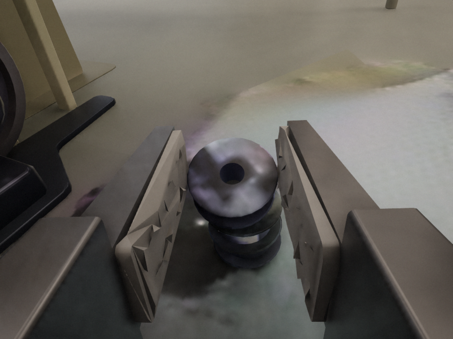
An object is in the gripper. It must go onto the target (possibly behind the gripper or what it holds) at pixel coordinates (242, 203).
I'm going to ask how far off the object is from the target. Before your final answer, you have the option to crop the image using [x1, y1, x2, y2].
[150, 130, 320, 300]
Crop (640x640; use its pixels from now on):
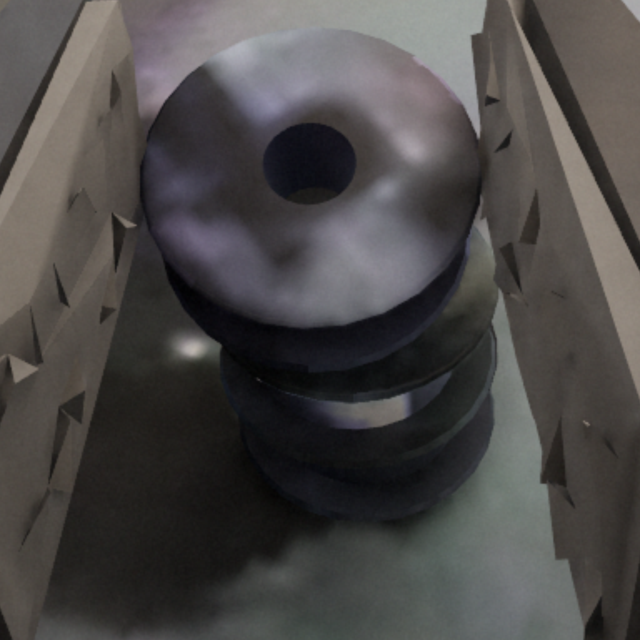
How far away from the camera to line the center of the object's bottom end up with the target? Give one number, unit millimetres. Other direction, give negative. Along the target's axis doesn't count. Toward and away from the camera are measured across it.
0
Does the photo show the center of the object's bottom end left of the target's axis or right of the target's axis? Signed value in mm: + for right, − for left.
-2
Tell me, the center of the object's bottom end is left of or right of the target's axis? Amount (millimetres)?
left, 2 mm
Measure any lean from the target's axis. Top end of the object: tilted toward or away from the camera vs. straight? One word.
toward
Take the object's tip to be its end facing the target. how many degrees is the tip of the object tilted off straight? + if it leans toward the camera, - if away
-19°
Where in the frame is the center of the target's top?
[349, 276]
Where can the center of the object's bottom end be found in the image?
[314, 224]
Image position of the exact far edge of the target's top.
[338, 176]
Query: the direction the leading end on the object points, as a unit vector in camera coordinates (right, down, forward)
[0.06, 0.50, 0.86]
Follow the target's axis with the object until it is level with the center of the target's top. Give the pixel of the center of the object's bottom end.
[321, 282]
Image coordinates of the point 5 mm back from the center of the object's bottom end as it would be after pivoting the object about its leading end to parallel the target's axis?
[309, 172]
